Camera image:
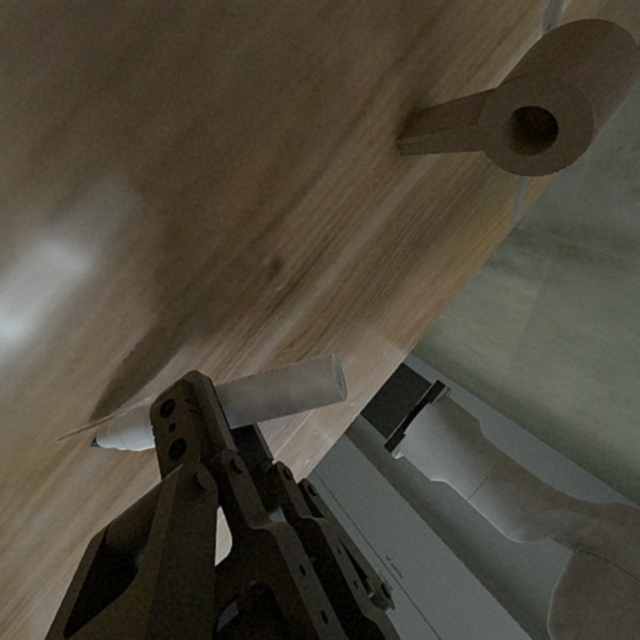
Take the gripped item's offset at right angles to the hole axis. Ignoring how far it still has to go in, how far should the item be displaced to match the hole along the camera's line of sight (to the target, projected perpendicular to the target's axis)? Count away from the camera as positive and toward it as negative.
+0.9 mm
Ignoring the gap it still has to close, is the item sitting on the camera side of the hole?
Yes
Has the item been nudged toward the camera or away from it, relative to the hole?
Toward it
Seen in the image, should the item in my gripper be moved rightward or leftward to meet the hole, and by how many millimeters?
Leftward, 4.4 mm
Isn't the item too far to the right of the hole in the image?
Yes
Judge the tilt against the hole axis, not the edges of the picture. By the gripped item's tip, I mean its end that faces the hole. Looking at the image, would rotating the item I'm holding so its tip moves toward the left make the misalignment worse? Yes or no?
No
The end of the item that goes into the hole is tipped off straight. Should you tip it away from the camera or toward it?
away
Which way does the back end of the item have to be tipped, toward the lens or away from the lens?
Toward the lens
